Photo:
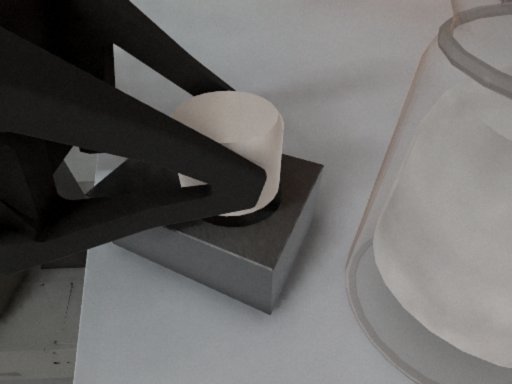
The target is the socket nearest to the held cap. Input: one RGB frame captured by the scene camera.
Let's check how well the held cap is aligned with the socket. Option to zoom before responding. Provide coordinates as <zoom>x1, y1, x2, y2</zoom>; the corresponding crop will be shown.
<zoom>150, 130, 380, 360</zoom>
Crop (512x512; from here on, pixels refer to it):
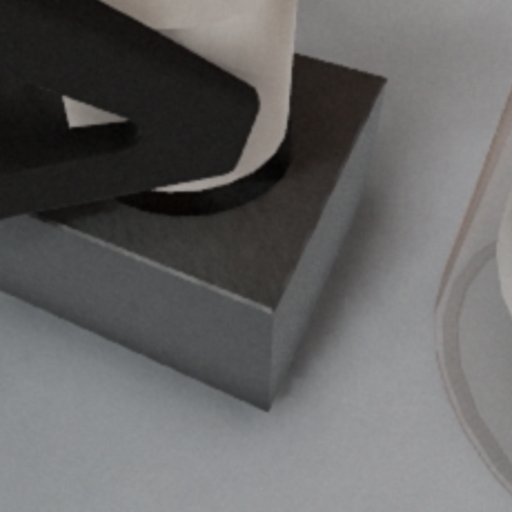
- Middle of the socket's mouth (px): (186, 134)
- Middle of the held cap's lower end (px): (178, 113)
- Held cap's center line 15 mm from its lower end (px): (172, 43)
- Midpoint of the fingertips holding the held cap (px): (244, 56)
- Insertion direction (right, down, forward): [0.01, 0.71, 0.71]
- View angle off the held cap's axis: 48°
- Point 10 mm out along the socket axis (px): (183, 96)
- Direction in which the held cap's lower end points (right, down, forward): [0.01, 0.72, 0.70]
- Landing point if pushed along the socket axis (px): (184, 168)
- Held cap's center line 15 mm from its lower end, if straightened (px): (171, 44)
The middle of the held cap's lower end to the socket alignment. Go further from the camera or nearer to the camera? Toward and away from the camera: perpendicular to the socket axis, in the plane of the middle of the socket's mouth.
Further
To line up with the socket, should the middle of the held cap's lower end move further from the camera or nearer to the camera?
Further
